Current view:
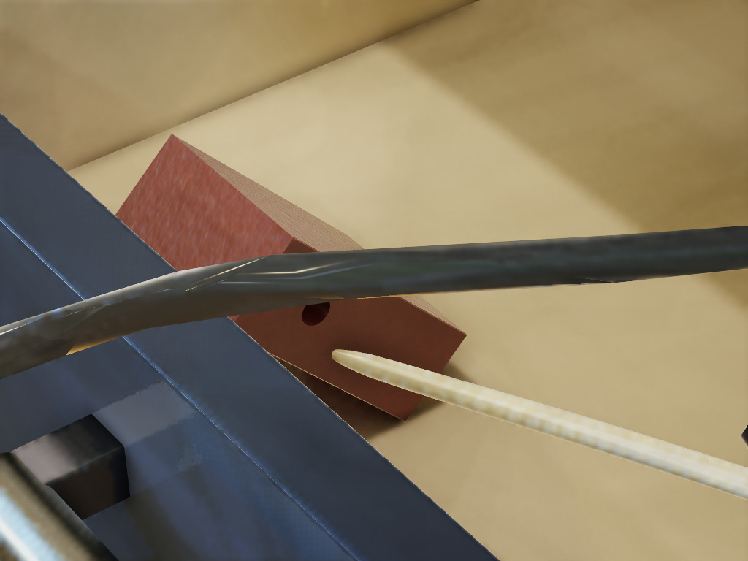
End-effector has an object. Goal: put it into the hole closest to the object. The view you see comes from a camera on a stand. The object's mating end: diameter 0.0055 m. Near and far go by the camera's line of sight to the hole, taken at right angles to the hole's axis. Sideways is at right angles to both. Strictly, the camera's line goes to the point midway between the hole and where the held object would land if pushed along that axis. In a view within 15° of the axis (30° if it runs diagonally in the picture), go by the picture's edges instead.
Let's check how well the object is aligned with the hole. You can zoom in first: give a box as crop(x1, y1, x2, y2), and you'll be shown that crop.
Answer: crop(240, 250, 420, 430)
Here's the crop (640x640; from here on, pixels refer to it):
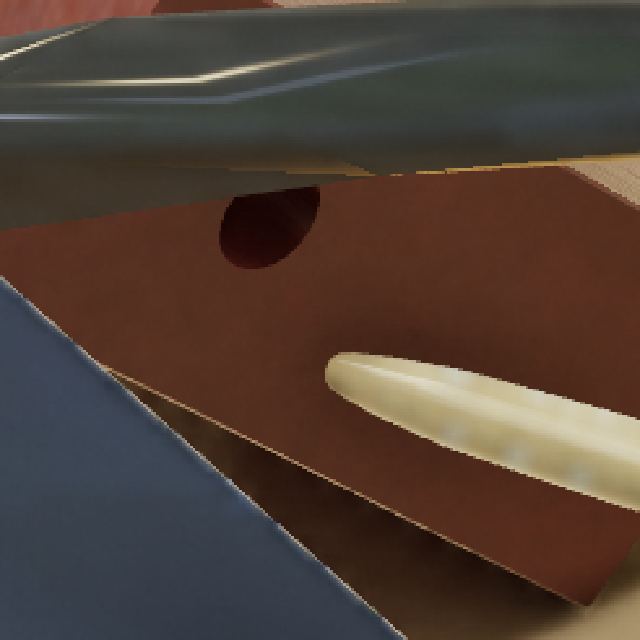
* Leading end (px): [336, 370]
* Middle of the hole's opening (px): [269, 217]
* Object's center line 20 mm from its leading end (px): [495, 421]
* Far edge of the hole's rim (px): [300, 244]
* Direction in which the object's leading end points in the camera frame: [-0.52, -0.14, 0.84]
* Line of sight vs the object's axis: 32°
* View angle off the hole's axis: 48°
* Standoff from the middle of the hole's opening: 7.1 mm
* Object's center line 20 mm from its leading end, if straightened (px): [511, 525]
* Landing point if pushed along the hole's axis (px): [276, 317]

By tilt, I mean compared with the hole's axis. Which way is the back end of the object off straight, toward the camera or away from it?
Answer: Toward the camera, by 19°.

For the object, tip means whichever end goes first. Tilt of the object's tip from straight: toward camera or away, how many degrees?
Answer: Away, 19°

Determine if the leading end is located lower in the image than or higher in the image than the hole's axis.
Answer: Lower

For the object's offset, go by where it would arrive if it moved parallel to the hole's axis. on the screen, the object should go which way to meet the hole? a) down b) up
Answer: b

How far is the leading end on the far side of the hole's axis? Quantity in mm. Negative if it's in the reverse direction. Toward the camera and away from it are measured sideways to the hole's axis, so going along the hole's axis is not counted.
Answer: 7.1

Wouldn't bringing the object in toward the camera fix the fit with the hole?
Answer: Yes

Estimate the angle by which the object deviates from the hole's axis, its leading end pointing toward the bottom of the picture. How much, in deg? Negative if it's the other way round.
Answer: 13

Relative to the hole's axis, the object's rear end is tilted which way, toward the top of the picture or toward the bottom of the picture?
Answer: Up
